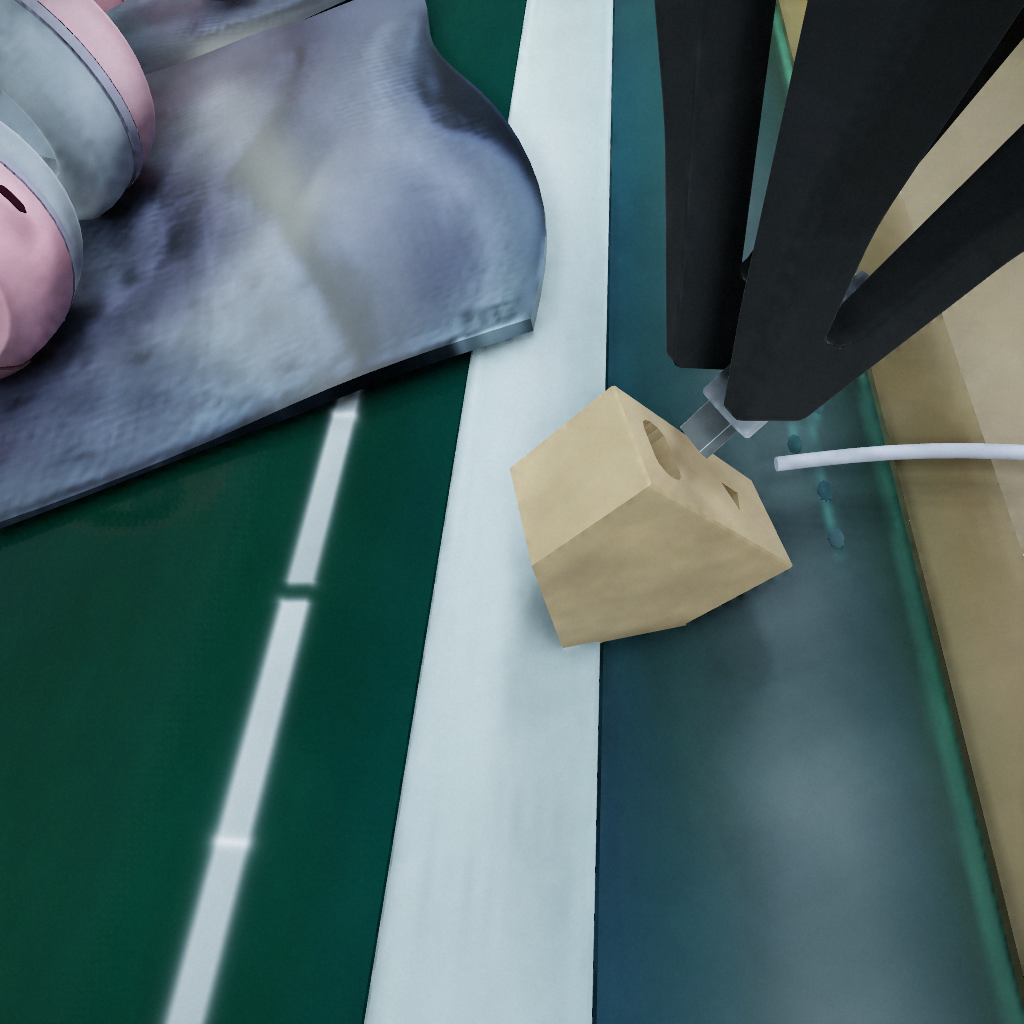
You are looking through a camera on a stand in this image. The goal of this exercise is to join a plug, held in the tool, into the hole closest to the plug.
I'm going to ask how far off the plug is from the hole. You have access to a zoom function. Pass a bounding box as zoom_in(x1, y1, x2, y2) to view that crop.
zoom_in(600, 370, 780, 550)
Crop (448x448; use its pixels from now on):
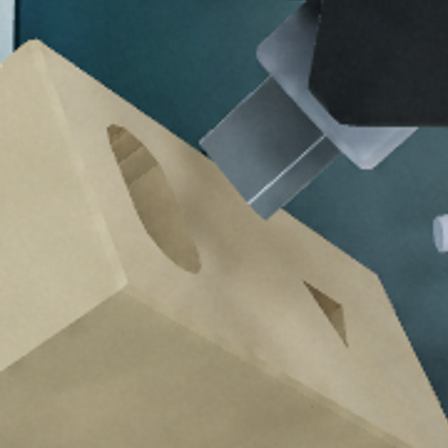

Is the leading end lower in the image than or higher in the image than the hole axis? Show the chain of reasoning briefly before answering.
Leading end at (232, 180), hole at (153, 197)
Gap along the axis ≈ 5.7 mm
Pushed straight in, it lands at (163, 228)
Its miss has a component of 31.1 px toward the bottom of the picture
Scale that way ≈ 14.54 px/mm
Offset = 31.1 / 14.54 = 2.1 mm
Final answer: lower

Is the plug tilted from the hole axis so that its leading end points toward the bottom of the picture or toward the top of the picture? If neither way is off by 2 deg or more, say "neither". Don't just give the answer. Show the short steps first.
Leading end at (232, 180)
10 mm back along its center line: (349, 72)
If it were straight, that would be at (361, 91)
The difference has a component of 21.5 px toward the top of the picture
At about 15.66 px/mm, that's 21.5 / 15.66 = 1.4 mm
Its tail end leans asin(1.4 / 10) = 8° that way, so its leading end points toward the bottom of the picture
Final answer: down

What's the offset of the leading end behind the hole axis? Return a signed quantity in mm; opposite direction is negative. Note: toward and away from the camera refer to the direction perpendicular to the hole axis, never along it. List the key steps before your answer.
Leading end at (232, 180), hole at (153, 197)
Gap along the axis ≈ 5.7 mm
Pushed straight in, it lands at (163, 228)
Its miss has a component of 10.6 px toward the viewer
Scale that way ≈ 4.59 px/mm
Offset = 10.6 / 4.59 = 2.3 mm
Final answer: -2.3

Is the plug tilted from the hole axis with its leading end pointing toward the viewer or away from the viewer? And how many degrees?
toward, 9 deg

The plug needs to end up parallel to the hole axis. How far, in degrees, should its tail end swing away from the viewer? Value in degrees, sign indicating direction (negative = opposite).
-9
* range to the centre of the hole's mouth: 12.1 cm
